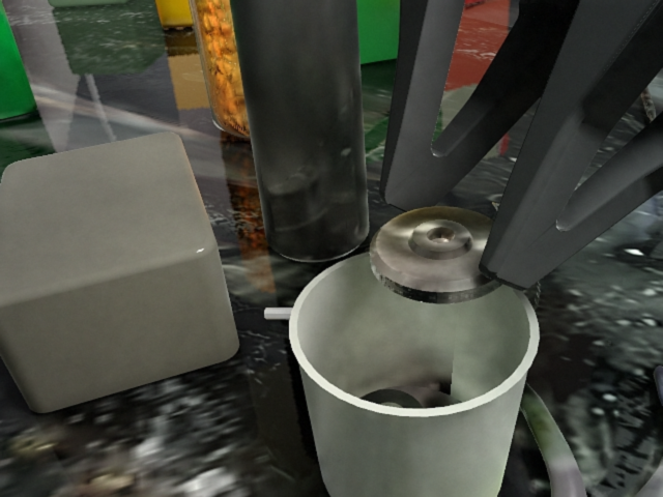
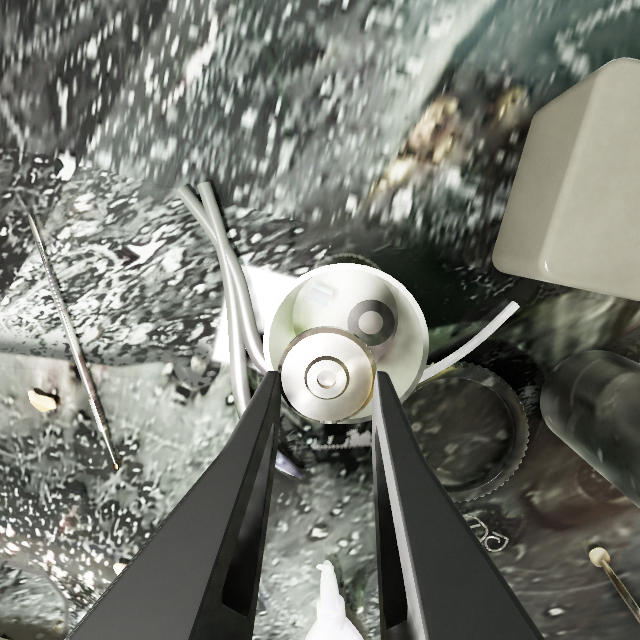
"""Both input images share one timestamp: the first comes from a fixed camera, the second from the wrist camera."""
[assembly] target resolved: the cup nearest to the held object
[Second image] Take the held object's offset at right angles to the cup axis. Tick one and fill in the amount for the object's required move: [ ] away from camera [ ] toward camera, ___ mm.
Toward camera, 4.1 mm
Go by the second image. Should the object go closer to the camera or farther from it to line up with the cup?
Closer
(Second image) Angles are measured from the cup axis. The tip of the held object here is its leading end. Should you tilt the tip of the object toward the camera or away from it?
toward
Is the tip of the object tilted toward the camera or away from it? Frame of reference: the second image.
away
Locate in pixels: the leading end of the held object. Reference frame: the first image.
(440, 260)
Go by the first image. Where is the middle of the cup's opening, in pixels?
(410, 317)
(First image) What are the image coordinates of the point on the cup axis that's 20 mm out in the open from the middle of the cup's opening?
(411, 251)
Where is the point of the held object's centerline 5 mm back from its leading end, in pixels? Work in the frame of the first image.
(440, 242)
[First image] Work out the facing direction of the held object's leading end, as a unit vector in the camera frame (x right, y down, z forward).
[0.10, 0.81, 0.58]
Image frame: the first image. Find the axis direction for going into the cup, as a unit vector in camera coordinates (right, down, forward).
[0.07, 0.82, 0.57]
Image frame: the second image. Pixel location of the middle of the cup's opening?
(345, 346)
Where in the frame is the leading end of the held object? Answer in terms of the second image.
(327, 372)
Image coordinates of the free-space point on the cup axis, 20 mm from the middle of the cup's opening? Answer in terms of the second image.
(345, 362)
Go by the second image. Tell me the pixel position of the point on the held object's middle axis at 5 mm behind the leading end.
(326, 377)
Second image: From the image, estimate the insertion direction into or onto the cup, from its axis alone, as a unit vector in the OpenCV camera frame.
[0.06, -0.19, 0.98]
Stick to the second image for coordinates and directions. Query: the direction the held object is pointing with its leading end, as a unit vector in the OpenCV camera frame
[0.05, -0.16, 0.99]
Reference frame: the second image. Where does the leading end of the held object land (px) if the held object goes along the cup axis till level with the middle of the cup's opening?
(329, 356)
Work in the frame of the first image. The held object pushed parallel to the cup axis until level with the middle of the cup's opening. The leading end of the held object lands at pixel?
(437, 323)
